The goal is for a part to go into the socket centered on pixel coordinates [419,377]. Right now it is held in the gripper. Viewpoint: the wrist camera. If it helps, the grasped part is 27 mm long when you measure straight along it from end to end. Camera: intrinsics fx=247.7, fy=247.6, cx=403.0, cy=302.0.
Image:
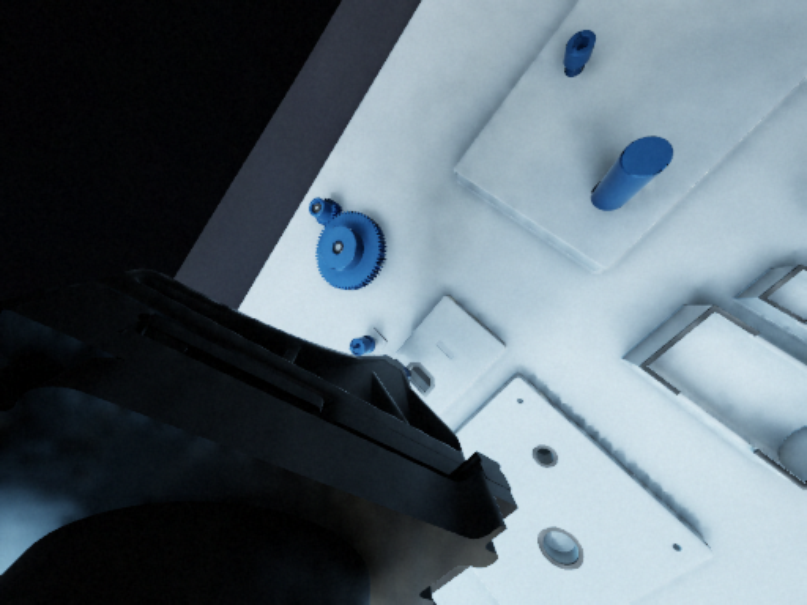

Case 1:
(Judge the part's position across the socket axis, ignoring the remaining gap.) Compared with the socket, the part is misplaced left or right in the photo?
Left

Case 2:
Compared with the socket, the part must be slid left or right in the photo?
Right

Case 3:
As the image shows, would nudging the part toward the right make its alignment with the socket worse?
No

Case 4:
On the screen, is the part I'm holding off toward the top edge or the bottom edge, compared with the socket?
top
